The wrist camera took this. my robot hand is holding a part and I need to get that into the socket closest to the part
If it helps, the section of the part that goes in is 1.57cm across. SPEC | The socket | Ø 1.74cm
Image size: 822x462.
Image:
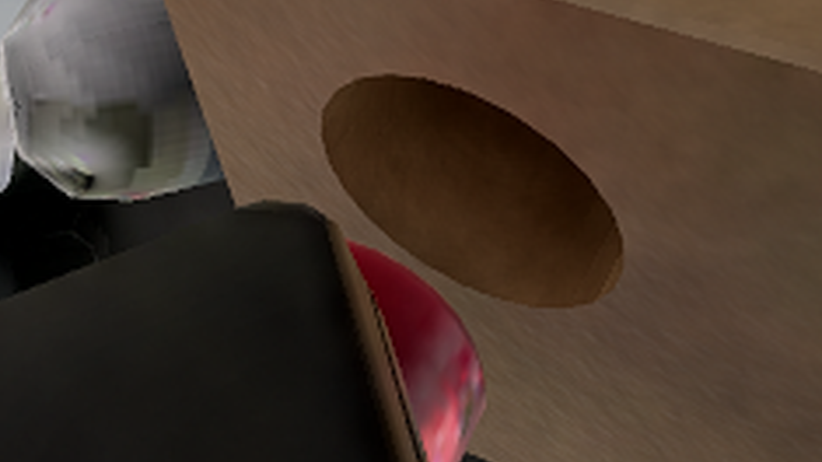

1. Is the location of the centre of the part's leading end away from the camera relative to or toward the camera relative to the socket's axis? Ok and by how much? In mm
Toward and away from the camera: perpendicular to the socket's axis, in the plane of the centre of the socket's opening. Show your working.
Leading end at (375, 322), socket at (465, 197)
Gap along the axis ≈ 8.6 mm
Pushed straight in, it lands at (456, 196)
Its miss has a component of 3.3 px away from the camera
Scale that way ≈ 9.84 px/mm
Offset = 3.3 / 9.84 = 0.3 mm
Answer: 0.3 mm away
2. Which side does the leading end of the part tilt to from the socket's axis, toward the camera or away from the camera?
away
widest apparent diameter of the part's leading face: 277 px
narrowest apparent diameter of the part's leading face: 150 px
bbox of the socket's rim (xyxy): [320, 74, 624, 308]
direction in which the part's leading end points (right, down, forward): [0.53, -0.60, 0.60]
